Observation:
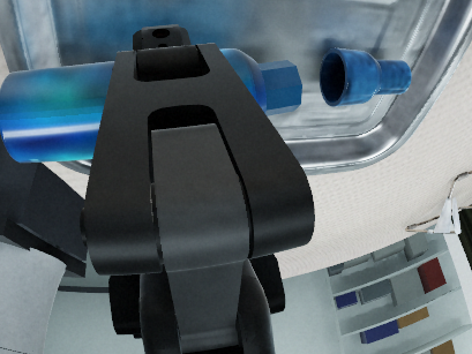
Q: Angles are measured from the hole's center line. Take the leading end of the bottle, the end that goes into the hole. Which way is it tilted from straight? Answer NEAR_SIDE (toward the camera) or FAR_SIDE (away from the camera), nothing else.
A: FAR_SIDE
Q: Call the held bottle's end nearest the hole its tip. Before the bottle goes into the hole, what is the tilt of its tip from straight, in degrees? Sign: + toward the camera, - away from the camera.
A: -3°
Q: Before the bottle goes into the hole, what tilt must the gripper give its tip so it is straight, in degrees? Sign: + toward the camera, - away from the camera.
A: +3°
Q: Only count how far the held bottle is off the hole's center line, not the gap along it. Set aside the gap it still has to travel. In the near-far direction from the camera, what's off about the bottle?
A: It's too near the camera.
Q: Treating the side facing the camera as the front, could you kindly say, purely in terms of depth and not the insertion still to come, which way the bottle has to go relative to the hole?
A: Toward the back
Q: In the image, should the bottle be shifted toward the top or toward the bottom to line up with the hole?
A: Toward the top
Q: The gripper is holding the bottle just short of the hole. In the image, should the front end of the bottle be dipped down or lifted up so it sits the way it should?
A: down
